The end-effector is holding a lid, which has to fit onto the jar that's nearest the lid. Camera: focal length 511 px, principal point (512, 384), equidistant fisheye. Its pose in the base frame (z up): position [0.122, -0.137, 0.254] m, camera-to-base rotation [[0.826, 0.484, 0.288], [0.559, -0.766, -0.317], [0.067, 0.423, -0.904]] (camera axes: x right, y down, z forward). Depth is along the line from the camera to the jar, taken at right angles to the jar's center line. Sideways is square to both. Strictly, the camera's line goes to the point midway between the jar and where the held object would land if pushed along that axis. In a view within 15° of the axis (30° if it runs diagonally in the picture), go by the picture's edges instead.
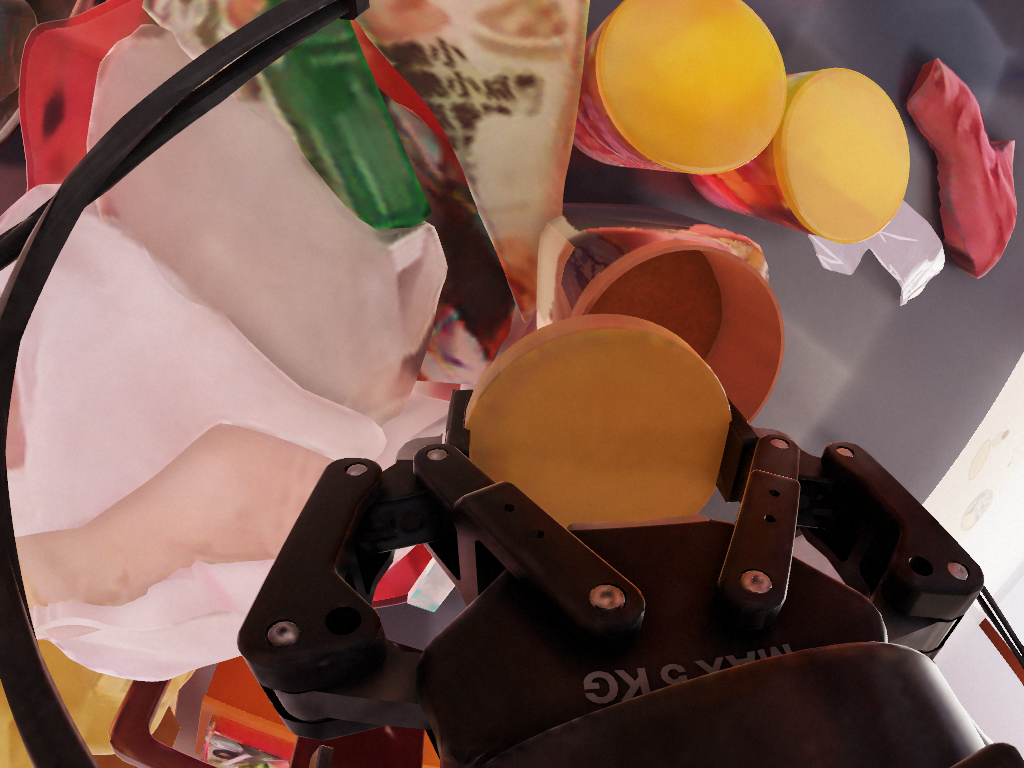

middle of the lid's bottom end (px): (595, 442)
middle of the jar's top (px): (684, 363)
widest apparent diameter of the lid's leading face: 261 px
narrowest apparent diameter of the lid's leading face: 222 px
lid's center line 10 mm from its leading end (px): (601, 460)
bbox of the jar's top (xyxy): [566, 244, 784, 463]
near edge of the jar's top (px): (626, 264)
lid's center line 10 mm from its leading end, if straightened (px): (603, 460)
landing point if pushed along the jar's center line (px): (589, 425)

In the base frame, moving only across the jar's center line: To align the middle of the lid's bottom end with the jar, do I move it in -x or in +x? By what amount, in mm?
12.5 mm +x

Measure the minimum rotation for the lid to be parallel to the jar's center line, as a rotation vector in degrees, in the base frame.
[-1, 2, 0]

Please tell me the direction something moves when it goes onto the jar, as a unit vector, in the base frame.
[0.00, 0.00, -1.00]

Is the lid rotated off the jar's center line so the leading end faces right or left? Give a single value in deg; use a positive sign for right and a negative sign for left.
+2

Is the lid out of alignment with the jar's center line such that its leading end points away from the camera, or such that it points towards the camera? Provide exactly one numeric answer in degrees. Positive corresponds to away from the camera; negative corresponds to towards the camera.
+2

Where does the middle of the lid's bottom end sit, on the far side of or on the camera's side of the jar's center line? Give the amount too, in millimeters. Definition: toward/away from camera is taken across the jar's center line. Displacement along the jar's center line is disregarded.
0.3 mm to the far side
